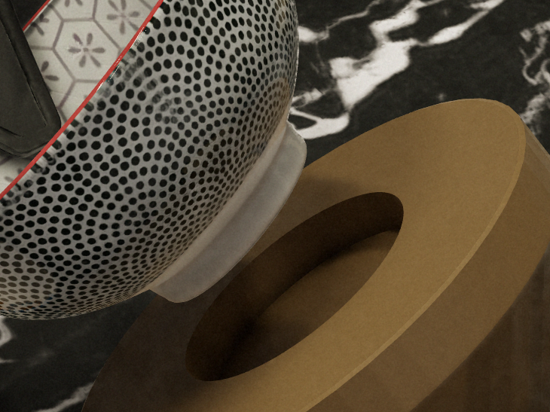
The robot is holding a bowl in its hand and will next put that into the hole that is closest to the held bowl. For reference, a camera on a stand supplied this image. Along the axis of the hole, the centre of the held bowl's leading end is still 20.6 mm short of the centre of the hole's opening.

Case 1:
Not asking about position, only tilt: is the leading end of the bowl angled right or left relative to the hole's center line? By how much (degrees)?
right, 11°

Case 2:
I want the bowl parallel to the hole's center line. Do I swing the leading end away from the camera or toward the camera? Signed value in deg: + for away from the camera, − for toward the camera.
3

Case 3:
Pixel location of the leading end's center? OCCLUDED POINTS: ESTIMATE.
(239, 221)

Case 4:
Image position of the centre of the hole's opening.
(293, 285)

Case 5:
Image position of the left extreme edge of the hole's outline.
(187, 372)

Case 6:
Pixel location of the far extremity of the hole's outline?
(264, 250)

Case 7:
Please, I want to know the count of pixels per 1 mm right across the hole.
4.3

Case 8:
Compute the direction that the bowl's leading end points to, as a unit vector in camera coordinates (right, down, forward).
[0.74, 0.61, 0.27]

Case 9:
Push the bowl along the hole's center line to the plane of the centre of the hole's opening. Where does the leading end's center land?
(292, 285)

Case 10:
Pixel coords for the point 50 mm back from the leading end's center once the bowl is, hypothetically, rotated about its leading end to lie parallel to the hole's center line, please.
(104, 60)
